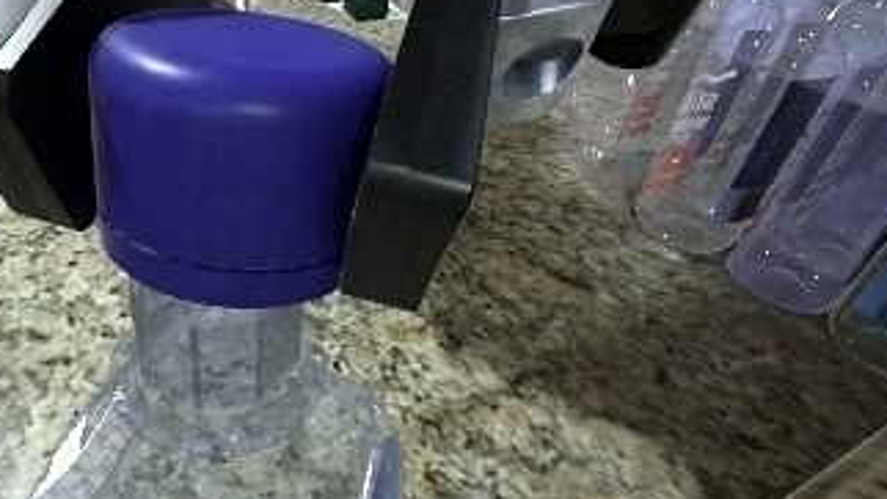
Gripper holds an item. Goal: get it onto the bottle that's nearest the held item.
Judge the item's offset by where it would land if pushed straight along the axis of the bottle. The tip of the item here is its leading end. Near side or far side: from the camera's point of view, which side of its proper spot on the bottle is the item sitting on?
Near side
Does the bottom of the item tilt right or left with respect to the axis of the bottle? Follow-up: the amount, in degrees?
4° left
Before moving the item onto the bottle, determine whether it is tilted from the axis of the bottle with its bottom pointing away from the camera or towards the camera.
towards
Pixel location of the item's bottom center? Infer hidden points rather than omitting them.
[239, 229]
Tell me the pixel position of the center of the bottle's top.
[215, 266]
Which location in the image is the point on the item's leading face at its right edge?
[367, 235]
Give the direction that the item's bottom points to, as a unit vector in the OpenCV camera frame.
[-0.13, 0.84, 0.53]
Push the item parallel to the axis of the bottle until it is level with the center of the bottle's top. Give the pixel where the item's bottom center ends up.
[239, 307]
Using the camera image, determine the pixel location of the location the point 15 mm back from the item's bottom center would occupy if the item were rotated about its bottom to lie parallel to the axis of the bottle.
[238, 100]
